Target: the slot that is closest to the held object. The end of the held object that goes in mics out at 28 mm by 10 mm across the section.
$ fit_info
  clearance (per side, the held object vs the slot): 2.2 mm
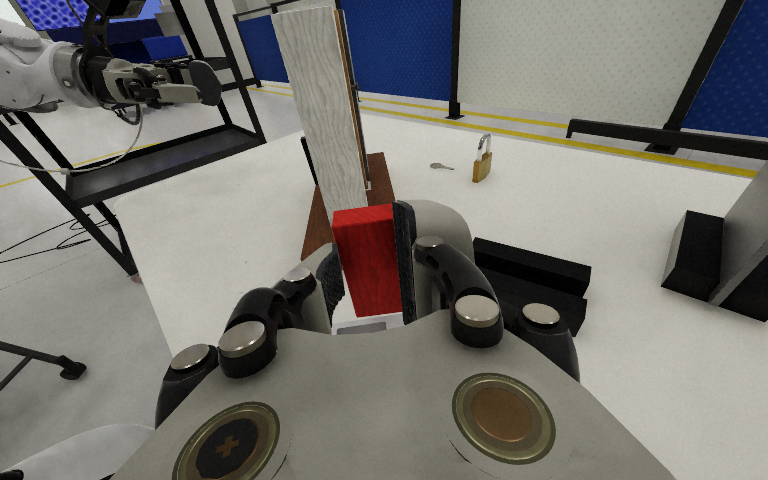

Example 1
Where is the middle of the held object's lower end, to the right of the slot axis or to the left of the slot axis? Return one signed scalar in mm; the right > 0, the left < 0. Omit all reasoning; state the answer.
14.2
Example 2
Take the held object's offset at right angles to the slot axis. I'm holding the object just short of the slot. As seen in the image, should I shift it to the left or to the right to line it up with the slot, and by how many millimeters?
To the left, 14.2 mm
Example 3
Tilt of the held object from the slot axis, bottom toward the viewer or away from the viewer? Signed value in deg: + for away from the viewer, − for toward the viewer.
-1
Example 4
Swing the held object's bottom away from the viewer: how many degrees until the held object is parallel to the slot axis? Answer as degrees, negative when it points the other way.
1
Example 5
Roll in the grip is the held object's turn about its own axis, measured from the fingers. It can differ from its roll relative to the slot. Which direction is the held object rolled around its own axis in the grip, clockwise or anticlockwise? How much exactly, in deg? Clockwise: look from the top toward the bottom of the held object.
clockwise, 1 deg
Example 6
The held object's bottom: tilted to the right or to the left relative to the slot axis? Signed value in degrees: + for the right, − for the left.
-1
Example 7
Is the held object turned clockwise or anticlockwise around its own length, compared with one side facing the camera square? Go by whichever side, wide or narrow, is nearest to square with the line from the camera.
clockwise
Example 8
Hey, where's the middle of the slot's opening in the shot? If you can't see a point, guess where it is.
[361, 334]
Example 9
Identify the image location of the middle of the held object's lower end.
[380, 312]
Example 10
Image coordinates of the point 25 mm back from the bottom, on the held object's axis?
[374, 282]
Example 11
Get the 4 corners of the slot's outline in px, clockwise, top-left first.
[336, 328], [385, 321], [387, 340], [335, 348]
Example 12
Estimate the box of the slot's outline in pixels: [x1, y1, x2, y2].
[335, 321, 387, 348]
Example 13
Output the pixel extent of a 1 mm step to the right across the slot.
1.6
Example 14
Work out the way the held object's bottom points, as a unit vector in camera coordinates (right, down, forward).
[0.11, 0.80, 0.60]
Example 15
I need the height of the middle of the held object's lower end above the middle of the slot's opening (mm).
19.8 mm
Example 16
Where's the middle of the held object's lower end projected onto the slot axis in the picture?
[356, 315]
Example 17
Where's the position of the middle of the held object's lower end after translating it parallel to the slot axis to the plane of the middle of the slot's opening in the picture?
[383, 331]
